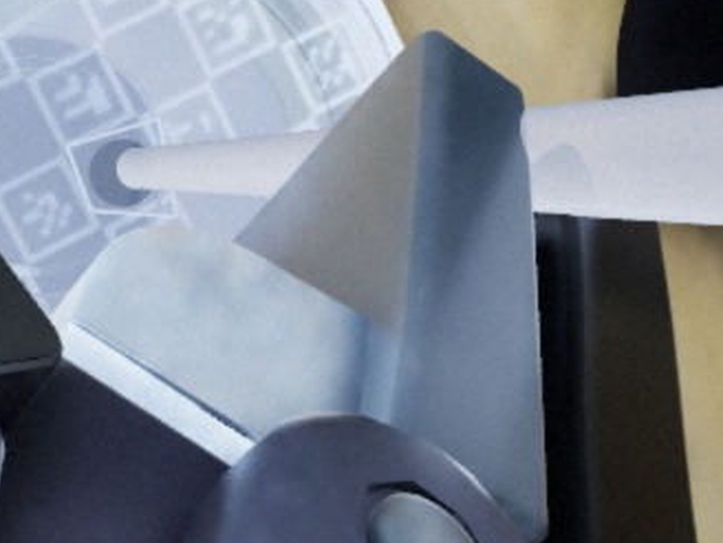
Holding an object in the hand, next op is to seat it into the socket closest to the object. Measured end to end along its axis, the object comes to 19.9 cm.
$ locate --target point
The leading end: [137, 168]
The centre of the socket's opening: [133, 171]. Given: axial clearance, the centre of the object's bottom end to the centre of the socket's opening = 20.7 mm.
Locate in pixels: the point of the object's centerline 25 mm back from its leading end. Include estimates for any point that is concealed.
[166, 167]
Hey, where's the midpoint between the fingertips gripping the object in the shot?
[427, 232]
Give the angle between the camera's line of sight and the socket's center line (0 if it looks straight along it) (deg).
9.0°
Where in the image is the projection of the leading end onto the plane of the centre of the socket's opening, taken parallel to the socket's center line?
[116, 168]
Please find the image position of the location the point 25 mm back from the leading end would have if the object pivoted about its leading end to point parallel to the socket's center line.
[167, 168]
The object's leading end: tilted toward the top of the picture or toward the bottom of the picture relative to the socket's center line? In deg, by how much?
down, 0.3°
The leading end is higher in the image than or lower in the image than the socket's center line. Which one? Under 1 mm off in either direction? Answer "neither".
neither
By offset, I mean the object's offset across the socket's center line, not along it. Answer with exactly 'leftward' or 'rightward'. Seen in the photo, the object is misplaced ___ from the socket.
leftward
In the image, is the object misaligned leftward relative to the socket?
Yes
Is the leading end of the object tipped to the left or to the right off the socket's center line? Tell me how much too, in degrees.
right, 0.5°
